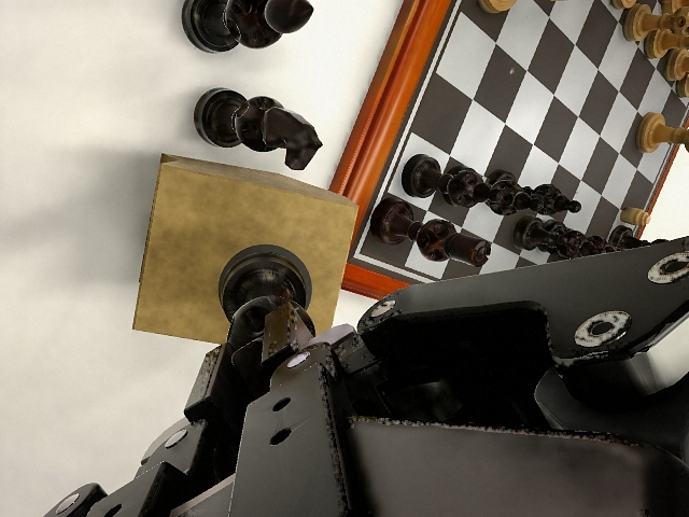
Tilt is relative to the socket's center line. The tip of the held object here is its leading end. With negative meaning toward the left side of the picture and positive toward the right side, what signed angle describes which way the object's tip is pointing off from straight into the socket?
-2°
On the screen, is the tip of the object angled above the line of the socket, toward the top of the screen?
Yes
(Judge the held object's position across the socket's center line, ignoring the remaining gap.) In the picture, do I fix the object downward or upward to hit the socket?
Fix it downward in the picture.
